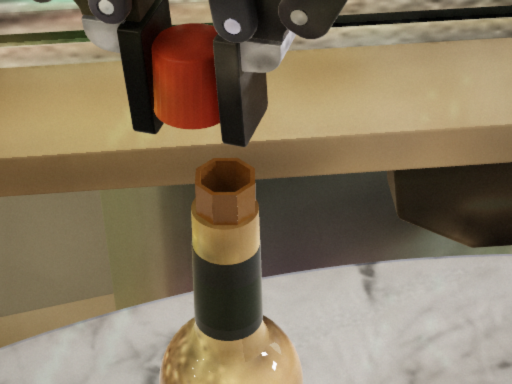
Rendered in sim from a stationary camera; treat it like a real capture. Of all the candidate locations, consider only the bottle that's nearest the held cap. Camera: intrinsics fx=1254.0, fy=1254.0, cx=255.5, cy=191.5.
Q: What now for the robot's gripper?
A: Tilt the held cap's rear end 3 deg nearer to the camera, pivoting on its bottom. Move the held cap 0.008 m to the right and 0.007 m nearer to the camera. Then guide it straight on.
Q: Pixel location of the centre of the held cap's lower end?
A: [193, 107]
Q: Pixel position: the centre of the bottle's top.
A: [224, 176]
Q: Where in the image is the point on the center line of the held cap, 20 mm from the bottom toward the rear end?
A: [189, 47]
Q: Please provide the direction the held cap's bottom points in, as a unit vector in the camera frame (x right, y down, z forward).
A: [0.02, 0.80, 0.60]
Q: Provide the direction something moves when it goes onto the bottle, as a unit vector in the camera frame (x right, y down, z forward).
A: [0.01, 0.77, 0.64]
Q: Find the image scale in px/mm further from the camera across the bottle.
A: 2.1
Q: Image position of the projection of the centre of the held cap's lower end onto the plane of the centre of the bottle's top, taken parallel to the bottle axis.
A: [195, 162]
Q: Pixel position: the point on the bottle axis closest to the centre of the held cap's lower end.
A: [222, 121]
